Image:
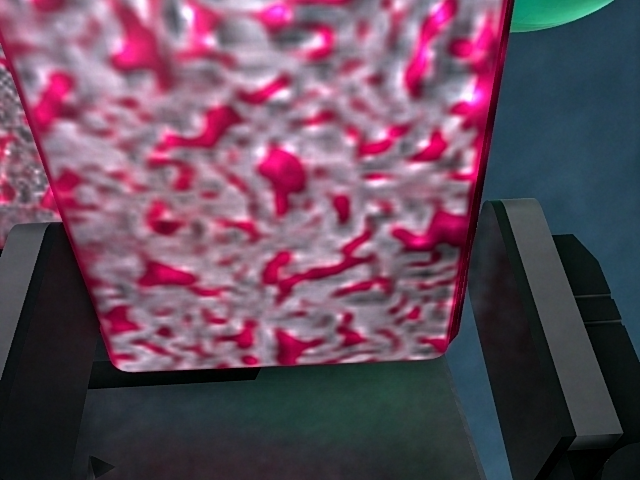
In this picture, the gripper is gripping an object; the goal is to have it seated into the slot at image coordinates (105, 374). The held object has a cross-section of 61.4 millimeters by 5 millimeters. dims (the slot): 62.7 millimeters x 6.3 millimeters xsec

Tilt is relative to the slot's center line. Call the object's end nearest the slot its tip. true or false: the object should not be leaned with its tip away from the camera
false
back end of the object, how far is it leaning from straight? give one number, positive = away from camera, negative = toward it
+6°
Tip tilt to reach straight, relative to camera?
6° away from the camera.
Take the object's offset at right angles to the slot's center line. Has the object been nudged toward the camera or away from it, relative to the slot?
Toward it
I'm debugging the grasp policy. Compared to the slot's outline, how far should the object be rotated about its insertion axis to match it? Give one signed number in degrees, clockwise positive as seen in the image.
-6°
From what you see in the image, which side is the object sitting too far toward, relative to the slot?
The right
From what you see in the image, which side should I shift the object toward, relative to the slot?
The left
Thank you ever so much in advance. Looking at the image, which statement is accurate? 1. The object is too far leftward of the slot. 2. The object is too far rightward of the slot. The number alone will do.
2
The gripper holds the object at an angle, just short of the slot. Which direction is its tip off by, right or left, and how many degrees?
Right, 8 degrees
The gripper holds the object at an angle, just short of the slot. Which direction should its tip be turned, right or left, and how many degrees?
Left, 8 degrees
